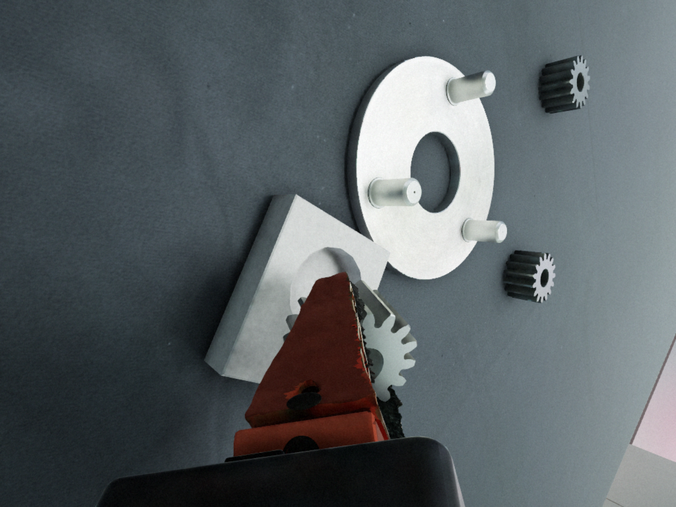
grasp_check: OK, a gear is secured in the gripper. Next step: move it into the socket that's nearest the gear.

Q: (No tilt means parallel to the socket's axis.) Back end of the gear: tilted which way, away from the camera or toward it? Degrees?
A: Toward the camera, 10°

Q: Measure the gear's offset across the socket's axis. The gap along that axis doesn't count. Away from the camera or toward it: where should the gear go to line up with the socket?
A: Away from it

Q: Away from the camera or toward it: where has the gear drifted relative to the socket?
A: Toward it

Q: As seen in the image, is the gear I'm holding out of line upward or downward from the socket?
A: downward

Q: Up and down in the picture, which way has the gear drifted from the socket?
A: Down

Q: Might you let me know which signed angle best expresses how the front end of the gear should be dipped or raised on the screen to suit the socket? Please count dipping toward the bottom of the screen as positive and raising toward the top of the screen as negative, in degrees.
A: +22°

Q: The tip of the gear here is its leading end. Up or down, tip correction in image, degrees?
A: Down 22°
